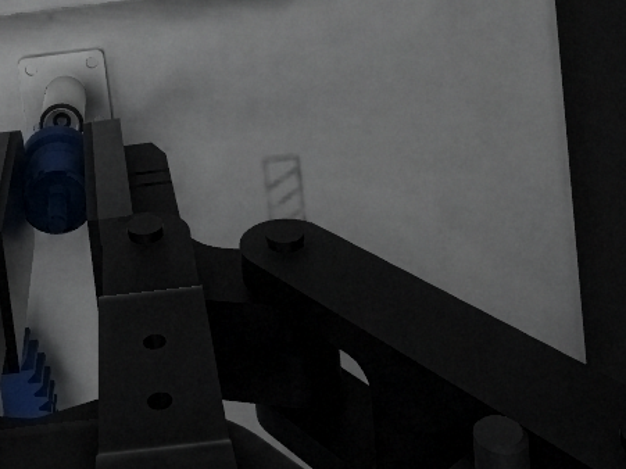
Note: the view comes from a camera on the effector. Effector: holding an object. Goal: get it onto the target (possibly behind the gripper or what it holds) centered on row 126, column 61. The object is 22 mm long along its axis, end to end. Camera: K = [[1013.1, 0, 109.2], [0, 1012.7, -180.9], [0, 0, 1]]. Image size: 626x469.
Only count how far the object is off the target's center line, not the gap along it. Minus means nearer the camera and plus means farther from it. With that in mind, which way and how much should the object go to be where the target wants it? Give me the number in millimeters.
-4.5 mm
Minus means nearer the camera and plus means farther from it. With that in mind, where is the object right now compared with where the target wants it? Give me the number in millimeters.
+4.5 mm
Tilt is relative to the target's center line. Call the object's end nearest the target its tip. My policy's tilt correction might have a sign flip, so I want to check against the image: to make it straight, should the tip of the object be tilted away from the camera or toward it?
The tip should be tilted away from the camera.
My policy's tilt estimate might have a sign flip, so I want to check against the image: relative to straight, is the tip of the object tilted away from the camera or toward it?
The tip is tilted toward the camera.
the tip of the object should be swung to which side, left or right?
right
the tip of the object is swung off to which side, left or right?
left
